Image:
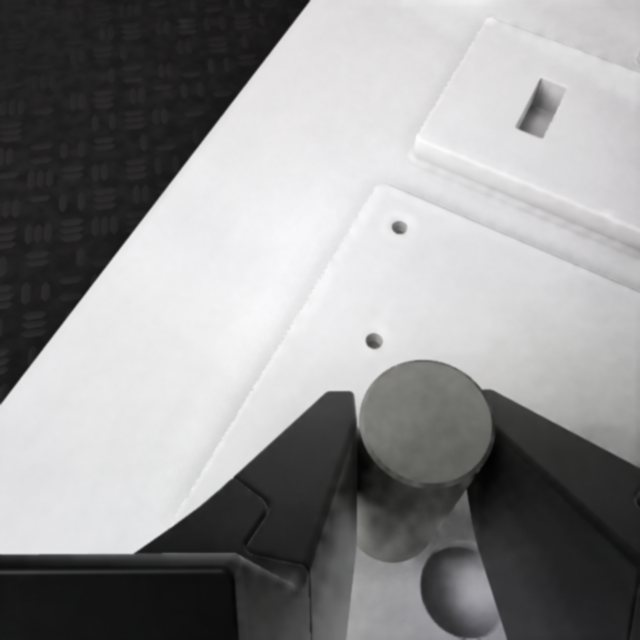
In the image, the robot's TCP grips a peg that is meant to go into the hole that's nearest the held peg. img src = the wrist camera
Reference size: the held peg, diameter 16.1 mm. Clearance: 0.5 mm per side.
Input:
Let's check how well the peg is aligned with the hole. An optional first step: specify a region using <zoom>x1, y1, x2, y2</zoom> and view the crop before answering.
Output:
<zoom>180, 270, 550, 640</zoom>
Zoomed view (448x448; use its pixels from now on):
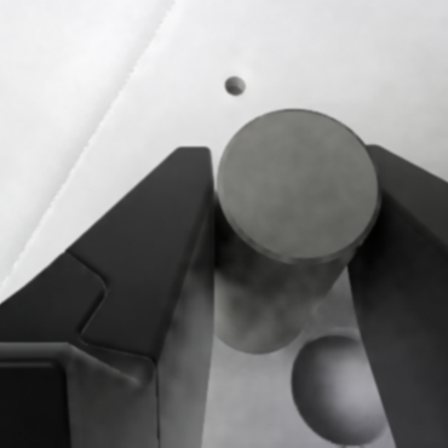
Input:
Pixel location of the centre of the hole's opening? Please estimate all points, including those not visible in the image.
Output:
(347, 385)
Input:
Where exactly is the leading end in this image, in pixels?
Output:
(254, 297)
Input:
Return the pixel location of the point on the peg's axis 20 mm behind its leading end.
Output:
(268, 261)
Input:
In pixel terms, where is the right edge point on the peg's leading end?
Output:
(309, 297)
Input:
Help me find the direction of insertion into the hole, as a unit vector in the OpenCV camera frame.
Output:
[-0.02, 0.45, 0.89]
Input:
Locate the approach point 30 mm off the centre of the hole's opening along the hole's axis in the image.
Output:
(395, 354)
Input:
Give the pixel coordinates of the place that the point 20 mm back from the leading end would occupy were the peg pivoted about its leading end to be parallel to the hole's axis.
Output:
(271, 264)
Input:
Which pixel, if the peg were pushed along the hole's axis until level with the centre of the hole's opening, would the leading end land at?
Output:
(246, 314)
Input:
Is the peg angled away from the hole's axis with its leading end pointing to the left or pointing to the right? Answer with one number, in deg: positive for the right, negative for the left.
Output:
1
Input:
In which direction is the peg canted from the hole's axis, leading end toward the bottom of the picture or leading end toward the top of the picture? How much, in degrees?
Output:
1° down
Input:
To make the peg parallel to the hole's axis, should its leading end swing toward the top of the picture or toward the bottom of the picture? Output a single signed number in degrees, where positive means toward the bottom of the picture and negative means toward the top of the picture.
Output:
-1
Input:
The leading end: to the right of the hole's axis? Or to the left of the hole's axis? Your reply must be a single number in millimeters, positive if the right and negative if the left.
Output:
-15.2
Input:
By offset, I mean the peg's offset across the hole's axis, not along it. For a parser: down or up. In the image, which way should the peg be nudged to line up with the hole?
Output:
down
